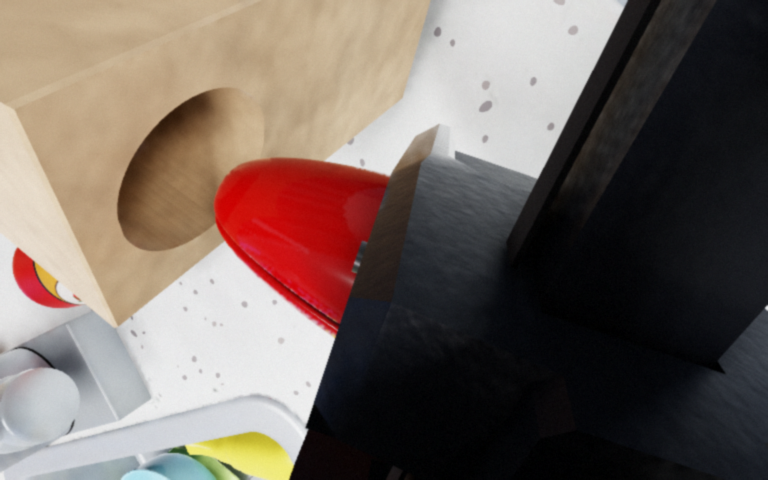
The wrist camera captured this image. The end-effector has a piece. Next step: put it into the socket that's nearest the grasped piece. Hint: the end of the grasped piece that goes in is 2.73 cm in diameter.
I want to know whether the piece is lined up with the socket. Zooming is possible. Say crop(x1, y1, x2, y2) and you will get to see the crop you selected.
crop(60, 0, 420, 360)
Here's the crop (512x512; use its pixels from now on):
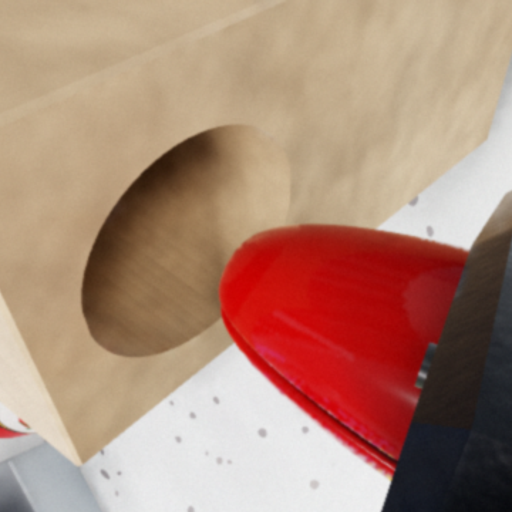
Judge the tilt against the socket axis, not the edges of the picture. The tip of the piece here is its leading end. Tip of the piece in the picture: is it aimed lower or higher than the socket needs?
lower
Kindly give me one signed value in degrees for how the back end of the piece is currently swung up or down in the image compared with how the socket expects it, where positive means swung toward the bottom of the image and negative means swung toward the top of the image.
-10°
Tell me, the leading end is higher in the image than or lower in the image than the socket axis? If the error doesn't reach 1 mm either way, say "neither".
neither
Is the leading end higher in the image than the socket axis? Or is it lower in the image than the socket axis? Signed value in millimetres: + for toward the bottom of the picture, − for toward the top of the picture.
-0.2
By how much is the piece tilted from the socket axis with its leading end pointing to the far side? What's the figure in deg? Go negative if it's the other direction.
-5
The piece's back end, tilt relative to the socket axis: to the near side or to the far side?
Far side
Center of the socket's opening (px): [199, 247]
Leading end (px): [234, 270]
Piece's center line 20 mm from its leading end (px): [392, 344]
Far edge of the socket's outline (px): [252, 284]
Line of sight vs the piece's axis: 66°
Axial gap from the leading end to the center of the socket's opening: 5.5 mm
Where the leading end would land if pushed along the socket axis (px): [199, 244]
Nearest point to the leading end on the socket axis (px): [235, 272]
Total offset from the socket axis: 0.4 mm
